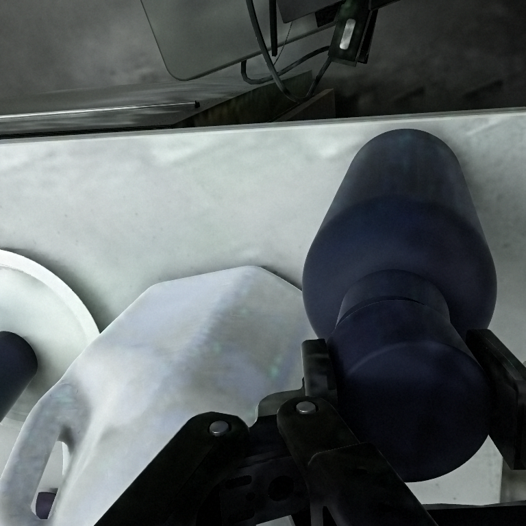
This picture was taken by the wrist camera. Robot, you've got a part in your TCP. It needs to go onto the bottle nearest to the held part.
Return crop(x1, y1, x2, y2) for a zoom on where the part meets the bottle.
crop(300, 240, 520, 460)
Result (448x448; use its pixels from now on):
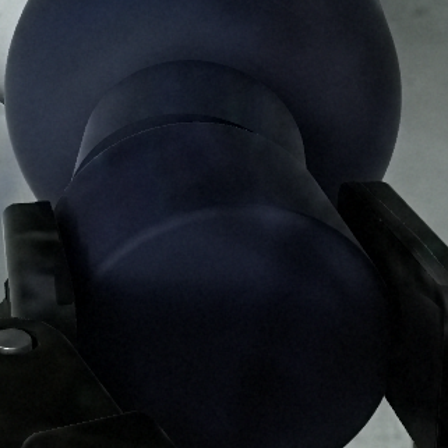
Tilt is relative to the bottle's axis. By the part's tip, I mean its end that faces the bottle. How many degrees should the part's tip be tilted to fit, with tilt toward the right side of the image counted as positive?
13°
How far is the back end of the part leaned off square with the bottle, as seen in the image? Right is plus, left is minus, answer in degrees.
13°
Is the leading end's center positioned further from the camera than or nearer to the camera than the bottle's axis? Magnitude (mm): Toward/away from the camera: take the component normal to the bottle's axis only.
Further, 1.7 mm
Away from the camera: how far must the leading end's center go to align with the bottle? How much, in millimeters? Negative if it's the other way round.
-1.7
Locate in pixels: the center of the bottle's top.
[186, 223]
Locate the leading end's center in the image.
[186, 252]
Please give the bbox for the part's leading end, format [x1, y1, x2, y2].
[42, 119, 331, 375]
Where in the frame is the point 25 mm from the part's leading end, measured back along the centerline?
[224, 348]
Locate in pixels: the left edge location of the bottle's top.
[64, 211]
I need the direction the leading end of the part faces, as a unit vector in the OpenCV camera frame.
[0.01, -0.32, 0.95]
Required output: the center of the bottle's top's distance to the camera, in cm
18.4 cm
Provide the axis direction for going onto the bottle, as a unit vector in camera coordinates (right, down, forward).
[0.24, -0.36, 0.90]
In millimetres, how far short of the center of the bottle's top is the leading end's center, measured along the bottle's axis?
5.5 mm
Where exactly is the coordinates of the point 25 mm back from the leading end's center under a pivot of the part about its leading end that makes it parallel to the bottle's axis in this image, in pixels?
[179, 353]
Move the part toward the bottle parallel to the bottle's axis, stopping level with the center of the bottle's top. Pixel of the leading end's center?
[187, 233]
